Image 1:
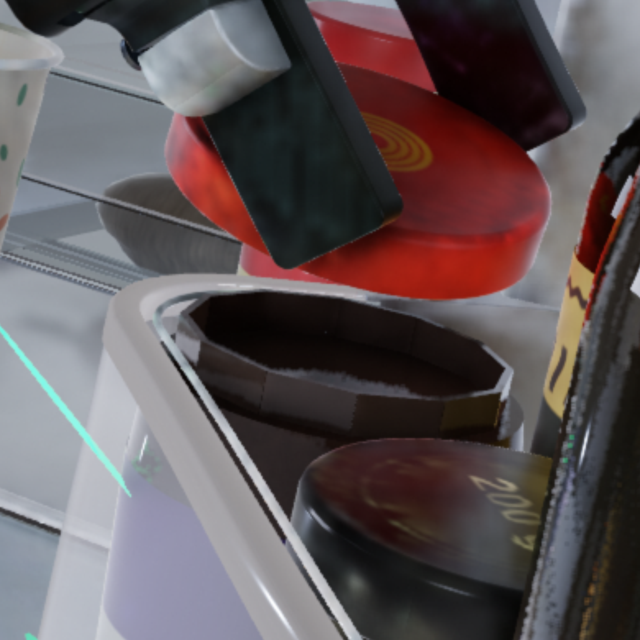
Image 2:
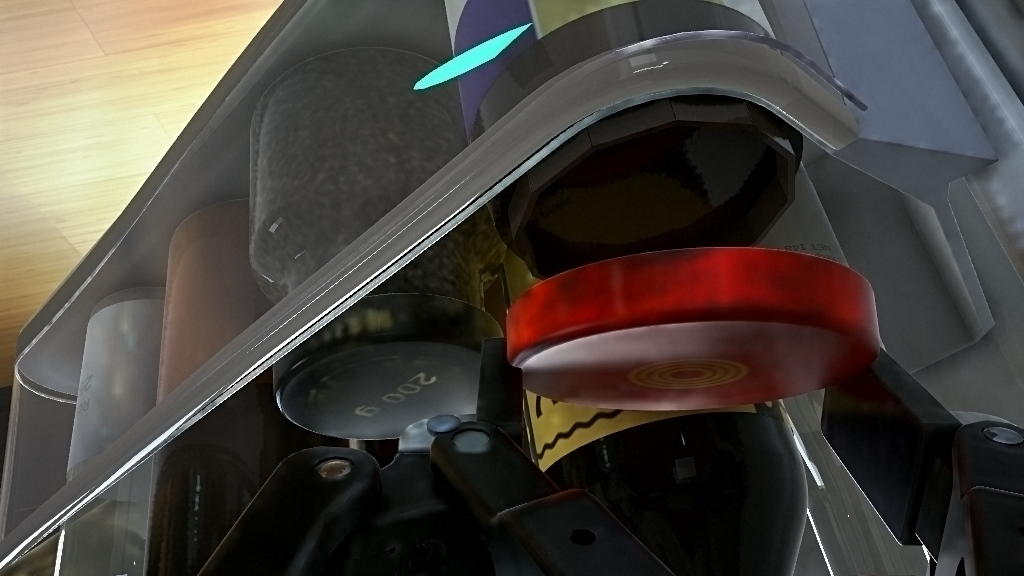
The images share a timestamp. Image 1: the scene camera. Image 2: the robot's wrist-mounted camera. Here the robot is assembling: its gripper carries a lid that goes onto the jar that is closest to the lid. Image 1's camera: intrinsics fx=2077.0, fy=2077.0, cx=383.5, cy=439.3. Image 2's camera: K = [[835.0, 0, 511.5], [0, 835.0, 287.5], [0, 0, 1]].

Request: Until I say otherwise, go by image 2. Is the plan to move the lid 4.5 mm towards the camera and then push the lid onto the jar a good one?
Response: No. That move goes the wrong way. Swing the lid's back end 11.8 degrees right and 7.5 degrees towards the camera, pivoting on its leading end. Shift the lid 4.5 mm away from the camera. Then slide it straight on.
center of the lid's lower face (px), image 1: (352, 198)
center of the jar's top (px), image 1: (349, 340)
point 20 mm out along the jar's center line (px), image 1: (373, 226)
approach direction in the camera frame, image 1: [-0.21, 0.93, 0.31]
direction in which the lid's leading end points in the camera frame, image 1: [-0.29, 0.81, 0.51]
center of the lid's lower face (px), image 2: (682, 315)
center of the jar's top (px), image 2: (656, 221)
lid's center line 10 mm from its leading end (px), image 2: (687, 369)
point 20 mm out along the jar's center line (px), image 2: (682, 307)
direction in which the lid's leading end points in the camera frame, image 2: [0.00, -0.94, 0.35]
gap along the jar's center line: 23.9 mm
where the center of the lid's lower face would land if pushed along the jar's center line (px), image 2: (650, 210)
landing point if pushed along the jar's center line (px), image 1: (323, 334)
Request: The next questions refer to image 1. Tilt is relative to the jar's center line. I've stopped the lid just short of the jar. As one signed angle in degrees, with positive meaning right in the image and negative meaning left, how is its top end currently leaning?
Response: 5.7°
